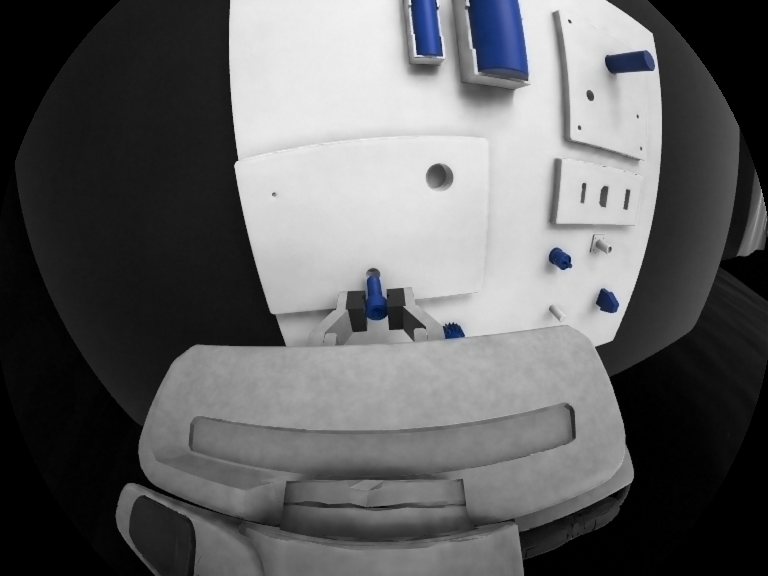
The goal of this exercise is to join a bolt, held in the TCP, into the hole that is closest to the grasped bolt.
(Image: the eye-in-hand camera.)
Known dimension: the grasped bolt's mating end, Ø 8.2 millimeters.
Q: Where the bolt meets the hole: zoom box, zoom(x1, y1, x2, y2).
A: zoom(330, 240, 430, 340)
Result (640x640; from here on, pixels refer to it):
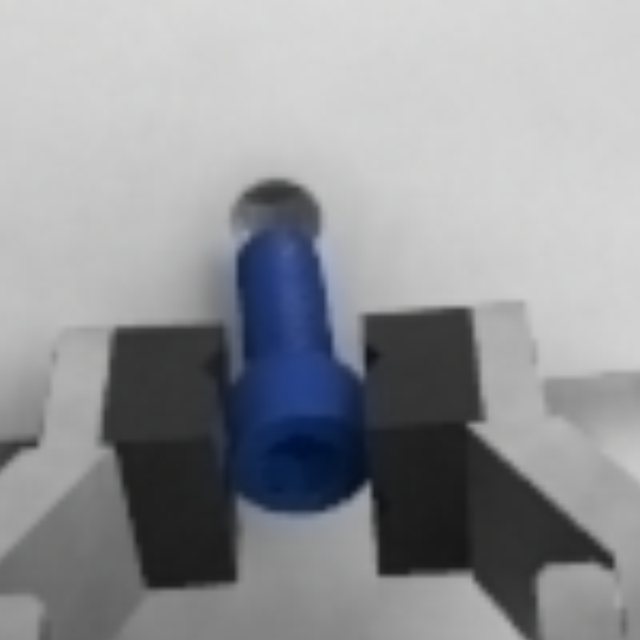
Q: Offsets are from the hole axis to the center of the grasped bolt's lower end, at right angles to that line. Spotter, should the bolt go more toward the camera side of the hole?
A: Yes
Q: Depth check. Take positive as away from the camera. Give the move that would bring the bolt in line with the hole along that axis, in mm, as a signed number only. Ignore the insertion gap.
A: -1.6
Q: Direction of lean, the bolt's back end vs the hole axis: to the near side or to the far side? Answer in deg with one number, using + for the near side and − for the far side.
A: -12
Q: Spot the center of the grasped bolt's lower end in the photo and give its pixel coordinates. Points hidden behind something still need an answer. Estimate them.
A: [278, 260]
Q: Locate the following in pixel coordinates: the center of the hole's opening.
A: [275, 223]
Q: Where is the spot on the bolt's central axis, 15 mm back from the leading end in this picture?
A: [290, 364]
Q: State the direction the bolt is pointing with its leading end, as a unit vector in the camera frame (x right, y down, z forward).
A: [-0.10, -0.65, 0.75]
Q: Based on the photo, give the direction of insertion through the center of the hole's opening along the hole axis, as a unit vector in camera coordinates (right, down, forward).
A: [-0.09, -0.48, 0.87]
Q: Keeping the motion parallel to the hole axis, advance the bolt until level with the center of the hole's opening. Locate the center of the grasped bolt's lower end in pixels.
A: [275, 238]
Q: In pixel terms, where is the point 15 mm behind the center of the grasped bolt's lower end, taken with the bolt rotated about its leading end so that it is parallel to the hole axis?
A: [288, 336]
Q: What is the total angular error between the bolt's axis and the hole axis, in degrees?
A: 12
